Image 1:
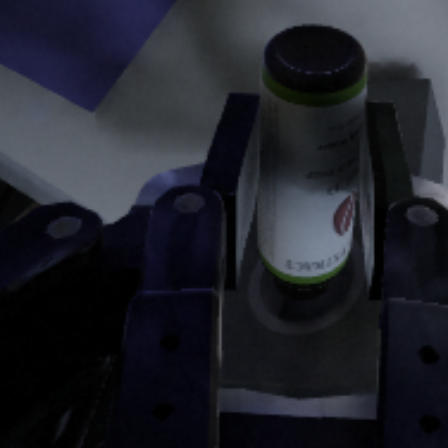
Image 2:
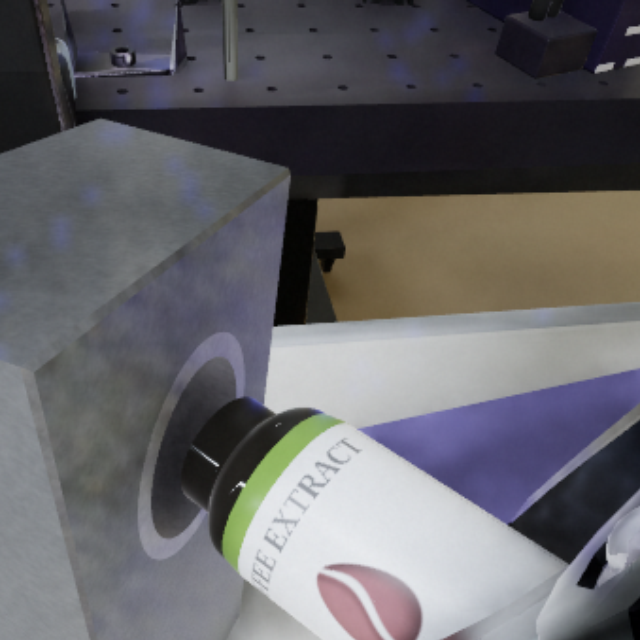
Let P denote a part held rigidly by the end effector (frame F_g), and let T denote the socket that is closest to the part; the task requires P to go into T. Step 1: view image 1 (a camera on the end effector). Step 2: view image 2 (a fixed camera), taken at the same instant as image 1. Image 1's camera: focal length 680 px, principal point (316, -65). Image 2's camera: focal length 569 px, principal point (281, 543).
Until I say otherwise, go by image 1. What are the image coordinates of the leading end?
(302, 272)
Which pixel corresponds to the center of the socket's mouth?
(306, 275)
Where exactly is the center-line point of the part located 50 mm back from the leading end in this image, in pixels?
(311, 121)
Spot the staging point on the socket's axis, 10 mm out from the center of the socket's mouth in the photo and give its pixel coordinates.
(296, 249)
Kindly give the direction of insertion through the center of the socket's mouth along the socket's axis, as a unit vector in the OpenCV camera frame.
[0.26, 0.88, 0.41]
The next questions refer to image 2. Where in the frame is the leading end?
(222, 450)
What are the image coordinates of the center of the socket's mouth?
(198, 451)
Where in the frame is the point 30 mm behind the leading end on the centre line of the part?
(406, 580)
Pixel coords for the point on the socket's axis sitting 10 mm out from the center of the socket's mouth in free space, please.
(264, 474)
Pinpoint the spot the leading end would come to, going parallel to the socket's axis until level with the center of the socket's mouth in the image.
(197, 441)
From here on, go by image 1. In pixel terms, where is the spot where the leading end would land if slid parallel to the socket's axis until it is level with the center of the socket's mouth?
(306, 282)
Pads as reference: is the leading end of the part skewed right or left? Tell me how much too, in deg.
left, 1°
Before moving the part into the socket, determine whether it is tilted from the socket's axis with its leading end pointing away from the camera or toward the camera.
away
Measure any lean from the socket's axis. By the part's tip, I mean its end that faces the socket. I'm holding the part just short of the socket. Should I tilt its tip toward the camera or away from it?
Toward the camera.
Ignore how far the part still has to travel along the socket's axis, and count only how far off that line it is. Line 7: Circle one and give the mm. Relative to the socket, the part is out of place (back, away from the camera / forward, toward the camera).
Forward, toward the camera, 1.9 mm
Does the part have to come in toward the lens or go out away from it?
out
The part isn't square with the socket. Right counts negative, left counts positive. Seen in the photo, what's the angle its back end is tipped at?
-17°
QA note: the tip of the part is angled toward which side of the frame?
Left
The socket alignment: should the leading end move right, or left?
right
